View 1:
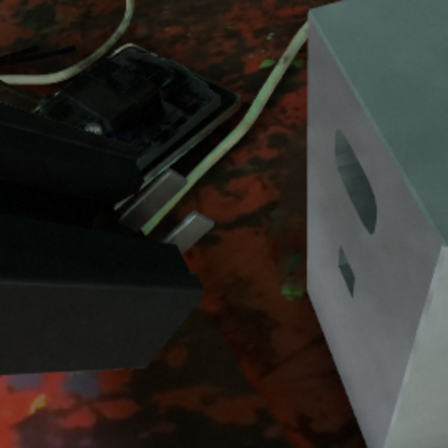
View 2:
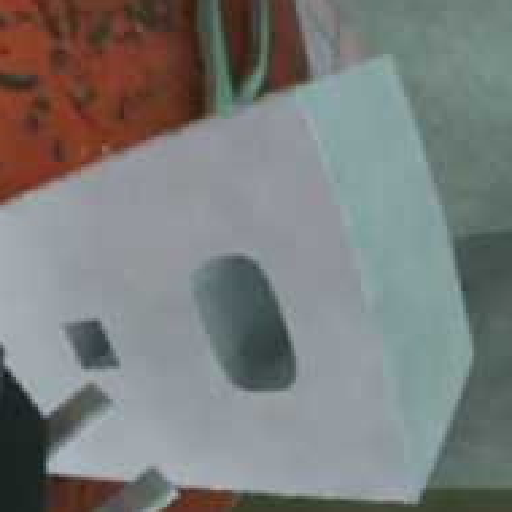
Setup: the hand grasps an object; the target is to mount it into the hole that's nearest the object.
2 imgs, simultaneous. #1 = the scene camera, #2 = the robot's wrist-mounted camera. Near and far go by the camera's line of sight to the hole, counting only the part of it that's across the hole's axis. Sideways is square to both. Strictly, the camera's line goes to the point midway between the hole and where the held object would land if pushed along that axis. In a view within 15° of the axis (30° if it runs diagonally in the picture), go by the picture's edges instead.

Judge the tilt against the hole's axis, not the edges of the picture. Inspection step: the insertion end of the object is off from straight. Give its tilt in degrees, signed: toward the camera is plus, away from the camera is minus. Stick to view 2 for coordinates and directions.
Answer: 32.2°

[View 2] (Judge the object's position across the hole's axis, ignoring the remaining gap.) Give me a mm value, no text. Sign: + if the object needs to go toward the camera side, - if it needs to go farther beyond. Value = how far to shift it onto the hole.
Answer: -5.9

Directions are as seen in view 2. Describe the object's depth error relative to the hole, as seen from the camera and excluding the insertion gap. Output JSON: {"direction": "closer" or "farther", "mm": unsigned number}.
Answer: {"direction": "closer", "mm": 5.9}

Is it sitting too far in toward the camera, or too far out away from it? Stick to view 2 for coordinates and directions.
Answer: Too far in toward the camera
